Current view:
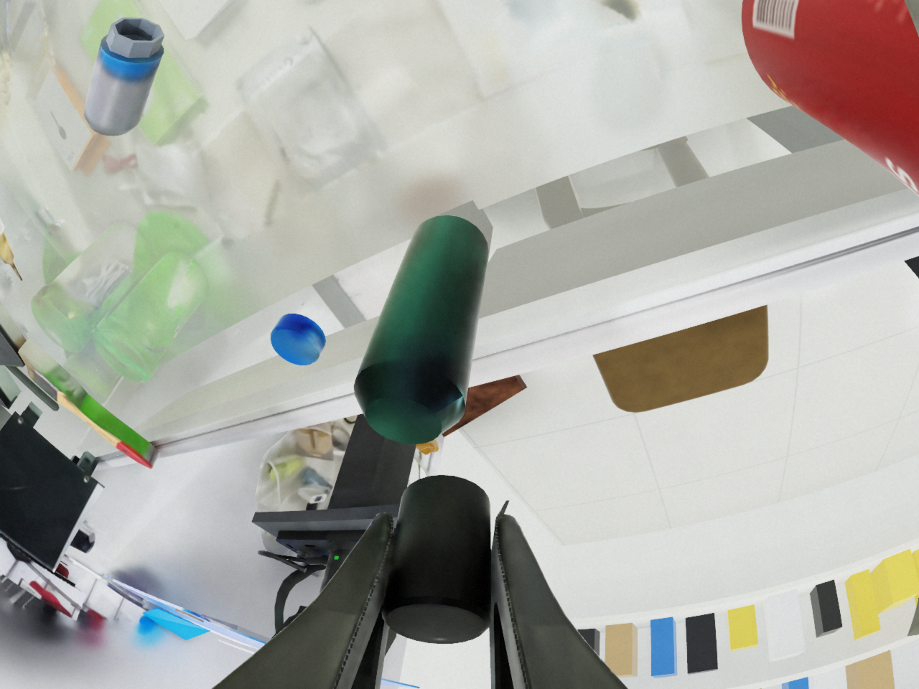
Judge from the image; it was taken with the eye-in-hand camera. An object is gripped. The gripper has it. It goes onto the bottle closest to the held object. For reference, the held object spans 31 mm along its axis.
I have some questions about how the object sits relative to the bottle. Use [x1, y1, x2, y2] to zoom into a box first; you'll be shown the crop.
[290, 269, 710, 689]
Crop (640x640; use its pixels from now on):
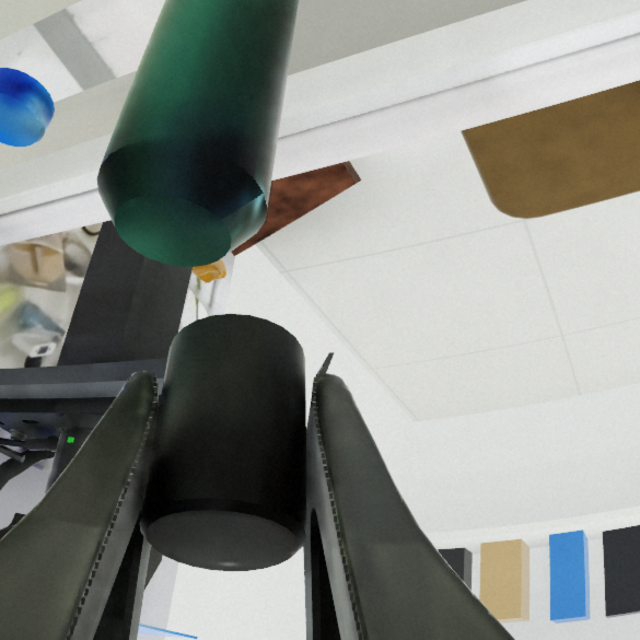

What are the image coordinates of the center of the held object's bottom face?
x=236, y=360

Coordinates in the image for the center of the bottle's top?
x=171, y=233

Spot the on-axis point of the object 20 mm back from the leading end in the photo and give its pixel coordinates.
x=227, y=469

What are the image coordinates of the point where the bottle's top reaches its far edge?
x=168, y=266

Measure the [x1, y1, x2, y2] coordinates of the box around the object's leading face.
[169, 313, 305, 400]

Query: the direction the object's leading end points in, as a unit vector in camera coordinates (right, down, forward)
[0.04, -0.49, 0.87]

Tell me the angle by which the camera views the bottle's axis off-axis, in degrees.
56°

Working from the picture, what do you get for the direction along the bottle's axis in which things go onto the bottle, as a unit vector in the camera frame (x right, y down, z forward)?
[0.13, -0.69, 0.71]

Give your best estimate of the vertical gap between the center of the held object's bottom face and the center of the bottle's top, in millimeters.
15.9 mm

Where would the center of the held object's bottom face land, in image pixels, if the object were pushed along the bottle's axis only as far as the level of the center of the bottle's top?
x=250, y=275

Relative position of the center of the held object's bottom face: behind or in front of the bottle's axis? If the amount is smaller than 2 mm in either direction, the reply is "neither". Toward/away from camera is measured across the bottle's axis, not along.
Behind

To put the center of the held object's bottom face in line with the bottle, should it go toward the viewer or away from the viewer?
Toward

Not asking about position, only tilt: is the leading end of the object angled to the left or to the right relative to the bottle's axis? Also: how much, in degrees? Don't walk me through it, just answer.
Left, 2°

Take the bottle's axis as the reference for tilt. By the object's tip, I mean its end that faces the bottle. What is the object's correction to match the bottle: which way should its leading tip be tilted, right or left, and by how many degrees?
Right, 2 degrees

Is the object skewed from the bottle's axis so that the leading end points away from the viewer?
Yes

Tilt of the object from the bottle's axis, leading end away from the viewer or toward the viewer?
Away
